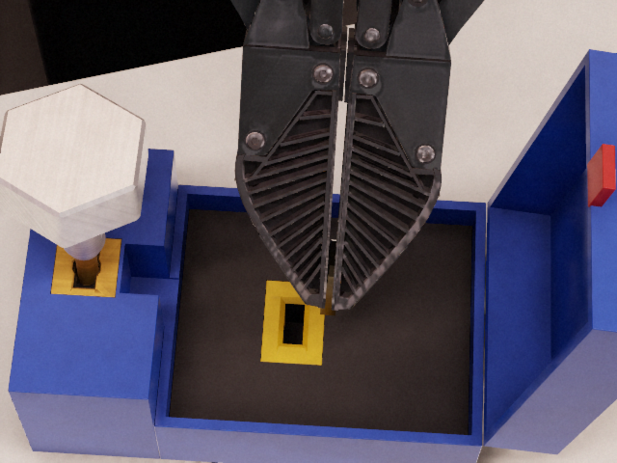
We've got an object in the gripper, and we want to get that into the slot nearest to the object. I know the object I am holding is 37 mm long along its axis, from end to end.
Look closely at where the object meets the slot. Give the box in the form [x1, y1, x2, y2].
[210, 170, 400, 360]
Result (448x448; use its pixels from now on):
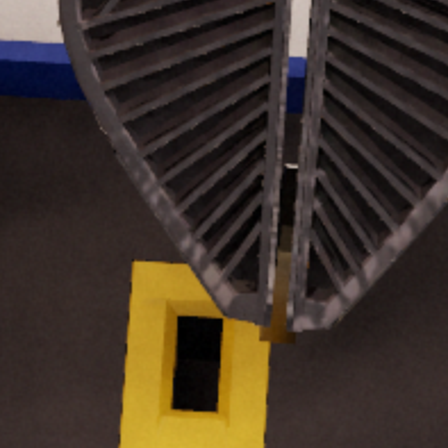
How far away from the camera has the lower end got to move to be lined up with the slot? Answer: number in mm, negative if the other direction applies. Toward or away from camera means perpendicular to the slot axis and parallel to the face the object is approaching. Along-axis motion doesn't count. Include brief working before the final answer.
Lower end at (281, 297), slot at (197, 359)
Gap along the axis ≈ 18.2 mm
Pushed straight in, it lands at (277, 355)
Its miss has a component of 7.9 px away from the camera
Scale that way ≈ 7.43 px/mm
Offset = 7.9 / 7.43 = 1.1 mm
So: -1.1
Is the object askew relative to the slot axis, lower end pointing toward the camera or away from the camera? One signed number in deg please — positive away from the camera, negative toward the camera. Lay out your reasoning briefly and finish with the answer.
Lower end at (281, 297)
30 mm back along its center line: (288, 217)
If it were straight, that would be at (288, 195)
The difference has a component of 22.3 px toward the camera
At about 7.99 px/mm, that's 22.3 / 7.99 = 2.8 mm
Its tail end leans asin(2.8 / 30) = 5° that way, so its lower end points away from the camera
So: 5
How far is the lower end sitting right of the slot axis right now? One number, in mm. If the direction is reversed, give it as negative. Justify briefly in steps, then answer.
Lower end at (281, 297), slot at (197, 359)
Gap along the axis ≈ 18.2 mm
Pushed straight in, it lands at (277, 355)
Its miss has a component of 79.4 px right
Scale that way ≈ 8.02 px/mm
Offset = 79.4 / 8.02 = 9.9 mm
So: 9.9
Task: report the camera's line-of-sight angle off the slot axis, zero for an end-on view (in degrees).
22°
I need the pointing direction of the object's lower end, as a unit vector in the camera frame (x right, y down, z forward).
[-0.02, 0.34, 0.94]
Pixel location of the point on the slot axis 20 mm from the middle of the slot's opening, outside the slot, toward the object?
(198, 296)
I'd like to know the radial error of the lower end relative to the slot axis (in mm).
10.0 mm
